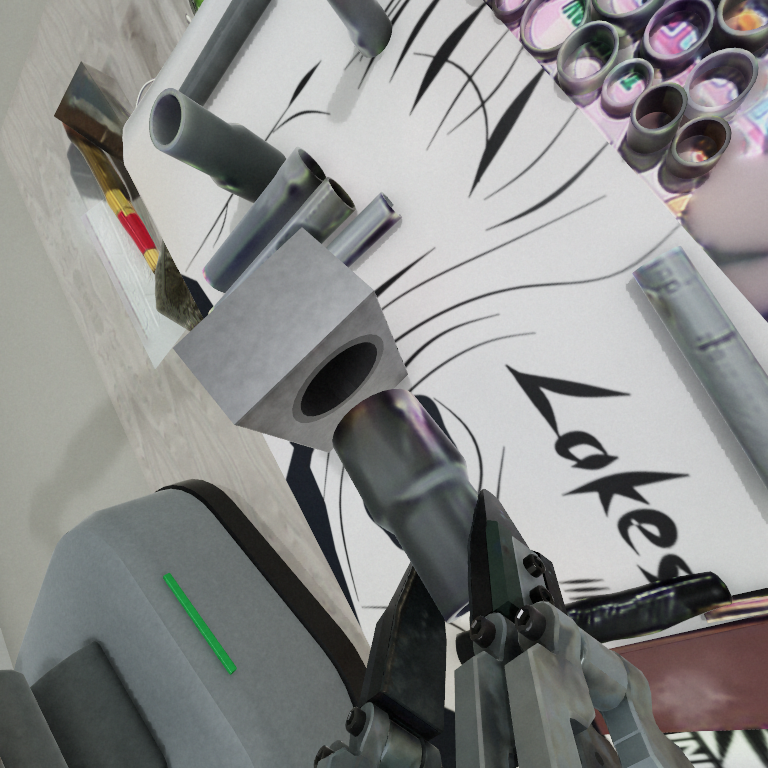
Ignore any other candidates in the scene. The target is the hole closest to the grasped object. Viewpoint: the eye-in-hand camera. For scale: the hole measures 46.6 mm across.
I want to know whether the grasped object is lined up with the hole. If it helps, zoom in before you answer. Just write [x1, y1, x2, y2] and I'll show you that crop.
[190, 270, 570, 650]
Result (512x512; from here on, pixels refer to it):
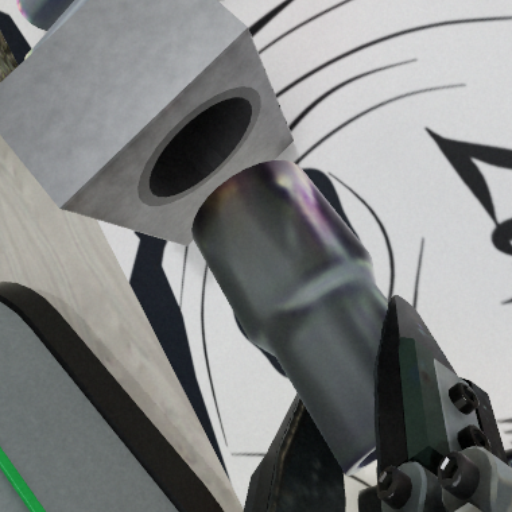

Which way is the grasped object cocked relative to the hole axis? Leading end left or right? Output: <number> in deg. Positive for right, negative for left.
8.5

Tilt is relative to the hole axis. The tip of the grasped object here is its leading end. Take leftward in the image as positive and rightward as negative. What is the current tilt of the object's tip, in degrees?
-8.5°

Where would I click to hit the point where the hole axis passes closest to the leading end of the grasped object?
(256, 203)

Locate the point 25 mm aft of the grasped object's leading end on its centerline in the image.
(289, 266)

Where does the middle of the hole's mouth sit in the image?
(203, 149)

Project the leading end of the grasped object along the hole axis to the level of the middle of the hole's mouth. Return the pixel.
(197, 153)

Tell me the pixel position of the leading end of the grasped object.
(250, 208)

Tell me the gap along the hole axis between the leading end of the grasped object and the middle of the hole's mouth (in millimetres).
27.8

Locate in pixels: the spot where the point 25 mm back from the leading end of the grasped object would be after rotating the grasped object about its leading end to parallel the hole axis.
(303, 263)

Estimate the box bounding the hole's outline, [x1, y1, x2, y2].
[149, 97, 251, 196]

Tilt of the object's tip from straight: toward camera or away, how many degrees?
Away, 17.2°

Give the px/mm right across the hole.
2.8

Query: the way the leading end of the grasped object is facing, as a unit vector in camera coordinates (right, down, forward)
[-0.49, -0.65, 0.58]

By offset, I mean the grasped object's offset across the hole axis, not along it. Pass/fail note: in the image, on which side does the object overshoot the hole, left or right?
Left
